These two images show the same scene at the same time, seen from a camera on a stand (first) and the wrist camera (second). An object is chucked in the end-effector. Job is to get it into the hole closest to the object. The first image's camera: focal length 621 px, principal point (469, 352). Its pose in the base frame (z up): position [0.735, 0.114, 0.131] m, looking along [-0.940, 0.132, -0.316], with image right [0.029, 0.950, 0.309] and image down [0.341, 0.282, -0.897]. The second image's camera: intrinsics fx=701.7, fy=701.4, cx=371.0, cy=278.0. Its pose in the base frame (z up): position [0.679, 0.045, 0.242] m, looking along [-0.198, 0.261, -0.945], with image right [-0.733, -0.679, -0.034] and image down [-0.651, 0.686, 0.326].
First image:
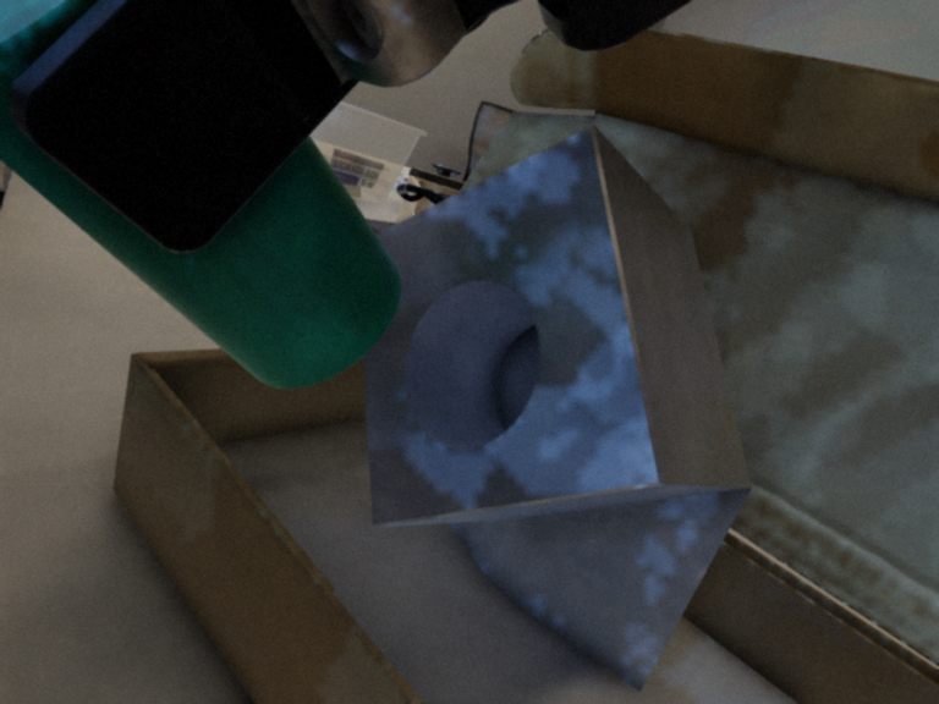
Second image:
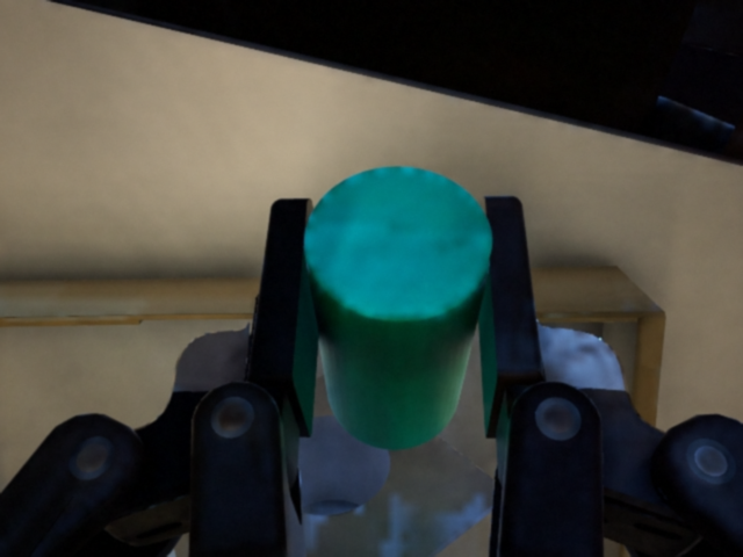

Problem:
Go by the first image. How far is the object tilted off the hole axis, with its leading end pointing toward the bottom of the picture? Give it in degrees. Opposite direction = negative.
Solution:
25
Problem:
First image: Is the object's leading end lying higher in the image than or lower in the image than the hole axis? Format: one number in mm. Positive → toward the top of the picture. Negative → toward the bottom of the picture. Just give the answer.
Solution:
1.4
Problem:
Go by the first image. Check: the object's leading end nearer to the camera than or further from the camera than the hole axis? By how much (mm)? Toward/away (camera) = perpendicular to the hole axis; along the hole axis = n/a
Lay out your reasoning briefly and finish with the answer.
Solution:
The first image: leading end at (322, 314), hole at (466, 363)
The second image: leading end at (393, 384), hole at (326, 461)
Let g be the gap along the axis, d the offset away from the first image's camera, and s the offset downward in the first image
s ≈ -1.4 mm
In the first image it looks 27.3 mm out along the axis: 0.61 g + 0.79 d + 0.01 s = 27.3
In the second image it looks 16.7 mm across the axis (right is positive): 0.99 d - 0.12 s = 16.7
Solving: g = 23.2 mm, d = 16.7 mm
=> Further, 16.7 mm
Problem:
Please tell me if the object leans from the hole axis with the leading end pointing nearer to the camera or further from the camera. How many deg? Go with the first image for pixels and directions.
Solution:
Further, 6°
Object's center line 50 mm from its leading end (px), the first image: (101, 62)
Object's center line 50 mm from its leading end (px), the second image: (397, 269)
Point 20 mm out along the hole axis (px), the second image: (322, 401)
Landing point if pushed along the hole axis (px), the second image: (392, 454)
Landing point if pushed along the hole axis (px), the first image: (408, 339)
